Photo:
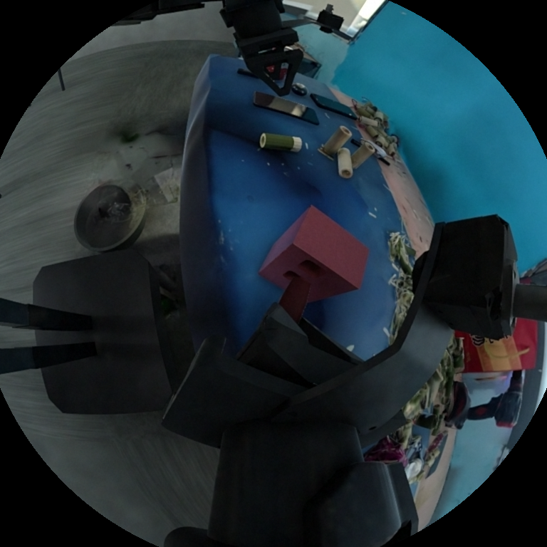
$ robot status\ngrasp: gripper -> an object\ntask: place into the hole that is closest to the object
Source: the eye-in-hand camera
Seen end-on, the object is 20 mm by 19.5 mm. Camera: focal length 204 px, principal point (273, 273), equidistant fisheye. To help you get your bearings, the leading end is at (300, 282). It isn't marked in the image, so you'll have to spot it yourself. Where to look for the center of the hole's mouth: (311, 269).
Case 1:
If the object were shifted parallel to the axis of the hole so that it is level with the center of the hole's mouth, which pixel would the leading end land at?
(306, 268)
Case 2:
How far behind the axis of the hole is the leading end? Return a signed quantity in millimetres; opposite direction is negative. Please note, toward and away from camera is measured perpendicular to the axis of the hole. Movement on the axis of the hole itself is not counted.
1
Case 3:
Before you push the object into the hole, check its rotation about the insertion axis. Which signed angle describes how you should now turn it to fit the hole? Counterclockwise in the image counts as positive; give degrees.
-14.5°
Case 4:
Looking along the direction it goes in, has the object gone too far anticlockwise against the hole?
Yes
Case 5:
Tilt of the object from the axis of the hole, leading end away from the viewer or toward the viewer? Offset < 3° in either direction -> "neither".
neither
